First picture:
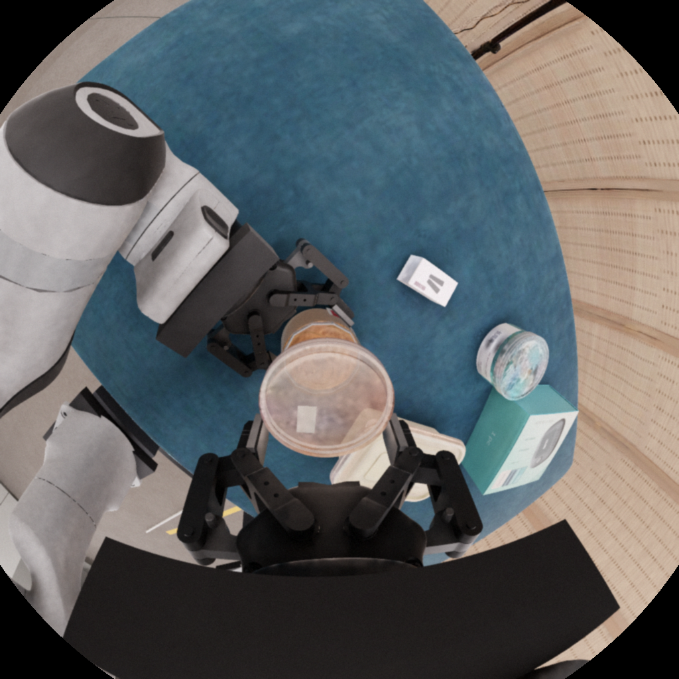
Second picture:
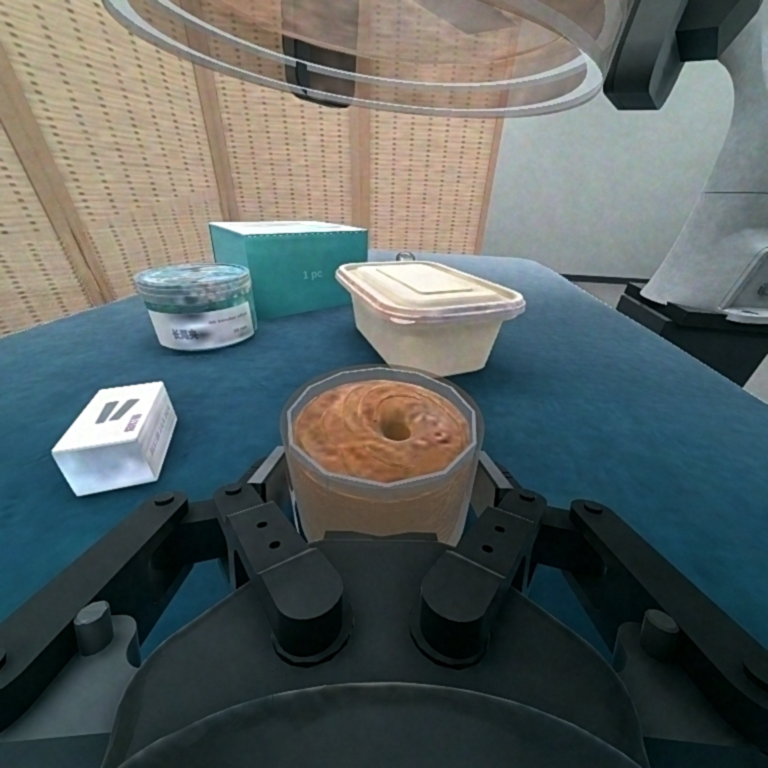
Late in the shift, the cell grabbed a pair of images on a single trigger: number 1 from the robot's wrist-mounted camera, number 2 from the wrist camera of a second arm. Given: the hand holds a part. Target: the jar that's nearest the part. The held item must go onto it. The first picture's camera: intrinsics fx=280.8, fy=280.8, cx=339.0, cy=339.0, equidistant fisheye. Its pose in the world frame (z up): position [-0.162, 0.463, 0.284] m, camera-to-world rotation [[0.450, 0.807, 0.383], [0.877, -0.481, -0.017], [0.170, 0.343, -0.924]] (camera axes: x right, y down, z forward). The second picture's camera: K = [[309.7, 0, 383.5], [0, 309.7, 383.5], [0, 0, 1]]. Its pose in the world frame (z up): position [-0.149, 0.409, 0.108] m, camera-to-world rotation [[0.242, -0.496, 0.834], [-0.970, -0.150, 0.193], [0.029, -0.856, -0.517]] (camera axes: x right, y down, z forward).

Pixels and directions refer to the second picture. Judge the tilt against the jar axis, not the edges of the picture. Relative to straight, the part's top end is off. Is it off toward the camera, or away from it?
toward

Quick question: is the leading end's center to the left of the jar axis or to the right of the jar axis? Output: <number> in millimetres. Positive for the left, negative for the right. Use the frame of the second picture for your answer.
5.2

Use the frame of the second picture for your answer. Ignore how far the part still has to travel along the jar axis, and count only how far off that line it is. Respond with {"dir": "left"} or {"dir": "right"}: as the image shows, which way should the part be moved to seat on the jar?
{"dir": "right"}

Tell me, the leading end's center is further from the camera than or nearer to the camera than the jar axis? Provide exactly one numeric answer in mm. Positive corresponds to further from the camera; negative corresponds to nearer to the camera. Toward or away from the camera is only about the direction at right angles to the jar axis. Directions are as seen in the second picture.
-18.4

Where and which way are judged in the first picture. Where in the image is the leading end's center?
(326, 398)

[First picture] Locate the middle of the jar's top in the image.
(322, 360)

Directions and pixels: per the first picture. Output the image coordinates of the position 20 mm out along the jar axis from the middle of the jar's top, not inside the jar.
(324, 369)

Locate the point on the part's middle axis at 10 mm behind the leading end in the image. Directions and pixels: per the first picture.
(326, 407)

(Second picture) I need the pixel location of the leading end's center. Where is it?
(370, 78)

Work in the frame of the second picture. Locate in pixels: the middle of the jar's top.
(382, 411)

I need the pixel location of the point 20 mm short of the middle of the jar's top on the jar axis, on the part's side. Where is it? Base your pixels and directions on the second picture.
(383, 370)

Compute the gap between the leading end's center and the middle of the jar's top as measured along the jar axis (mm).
98.5

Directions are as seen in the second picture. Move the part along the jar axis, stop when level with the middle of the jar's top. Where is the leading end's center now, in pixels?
(368, 440)

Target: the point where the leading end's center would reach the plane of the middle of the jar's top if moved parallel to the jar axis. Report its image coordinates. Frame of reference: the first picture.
(313, 344)

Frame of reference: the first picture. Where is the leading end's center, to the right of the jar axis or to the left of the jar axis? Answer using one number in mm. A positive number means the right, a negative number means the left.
-4.8
